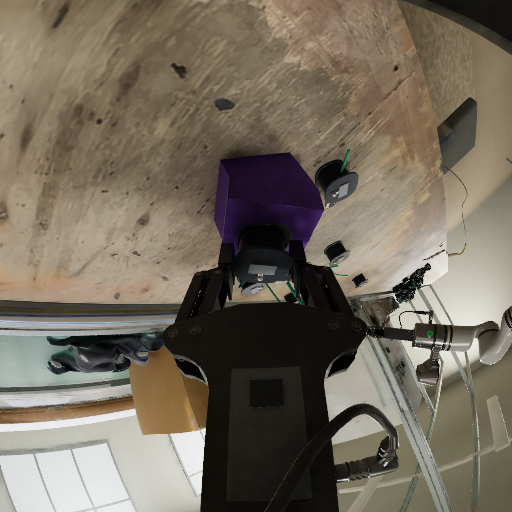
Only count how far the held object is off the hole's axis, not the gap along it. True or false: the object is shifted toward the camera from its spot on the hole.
True
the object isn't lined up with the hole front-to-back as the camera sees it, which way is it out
forward, toward the camera
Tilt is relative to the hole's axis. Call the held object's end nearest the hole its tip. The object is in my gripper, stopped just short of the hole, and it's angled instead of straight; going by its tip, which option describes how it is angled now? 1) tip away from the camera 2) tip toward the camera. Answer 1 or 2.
1
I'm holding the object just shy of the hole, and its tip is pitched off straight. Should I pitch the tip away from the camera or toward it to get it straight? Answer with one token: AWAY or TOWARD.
TOWARD
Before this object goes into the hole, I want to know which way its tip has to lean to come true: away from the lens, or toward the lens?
Toward the lens
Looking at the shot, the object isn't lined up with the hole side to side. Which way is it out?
Left
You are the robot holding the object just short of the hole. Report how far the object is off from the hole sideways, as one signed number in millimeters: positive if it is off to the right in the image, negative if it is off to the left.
-3 mm
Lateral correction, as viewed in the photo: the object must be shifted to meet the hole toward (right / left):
Right
